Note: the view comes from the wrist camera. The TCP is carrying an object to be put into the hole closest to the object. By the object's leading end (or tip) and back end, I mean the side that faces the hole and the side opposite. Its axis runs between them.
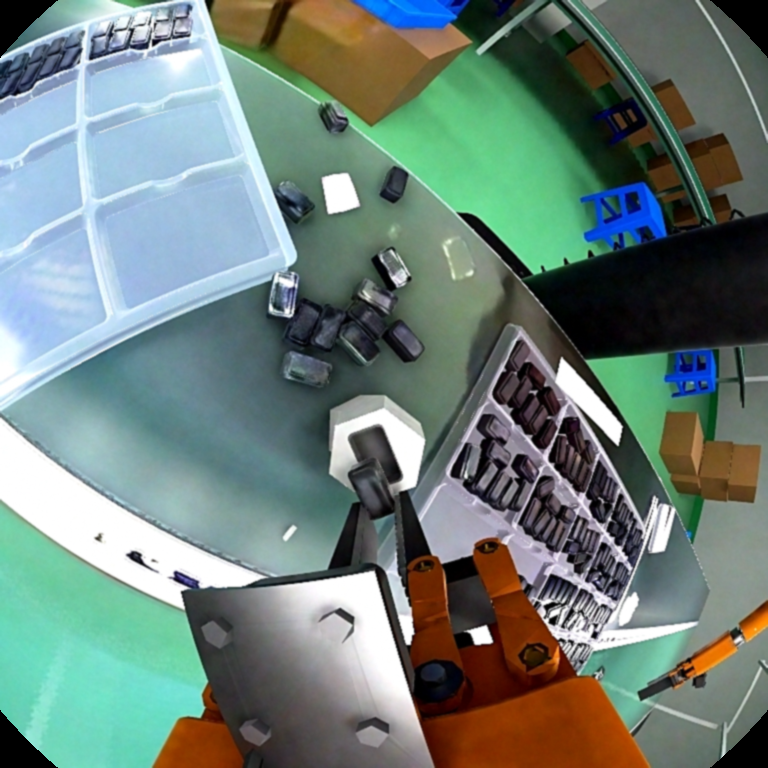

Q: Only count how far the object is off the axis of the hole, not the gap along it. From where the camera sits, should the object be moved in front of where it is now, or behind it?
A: in front

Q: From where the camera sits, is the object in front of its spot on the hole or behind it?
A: behind

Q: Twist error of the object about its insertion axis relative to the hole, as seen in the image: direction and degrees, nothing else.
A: counterclockwise 3.4°

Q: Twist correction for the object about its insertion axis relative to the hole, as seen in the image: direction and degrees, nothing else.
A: clockwise 3.4°

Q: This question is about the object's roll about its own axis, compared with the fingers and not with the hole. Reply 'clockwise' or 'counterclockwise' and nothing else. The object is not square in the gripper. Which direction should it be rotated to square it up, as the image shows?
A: clockwise

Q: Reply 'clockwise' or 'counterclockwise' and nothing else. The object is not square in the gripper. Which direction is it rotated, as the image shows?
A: counterclockwise

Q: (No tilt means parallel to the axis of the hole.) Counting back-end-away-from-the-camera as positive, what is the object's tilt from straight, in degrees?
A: -9.1 degrees

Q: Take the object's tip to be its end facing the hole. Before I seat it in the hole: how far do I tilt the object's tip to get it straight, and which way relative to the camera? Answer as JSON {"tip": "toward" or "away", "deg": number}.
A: {"tip": "toward", "deg": 9.1}

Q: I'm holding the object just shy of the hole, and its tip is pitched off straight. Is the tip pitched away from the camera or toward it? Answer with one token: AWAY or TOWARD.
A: AWAY
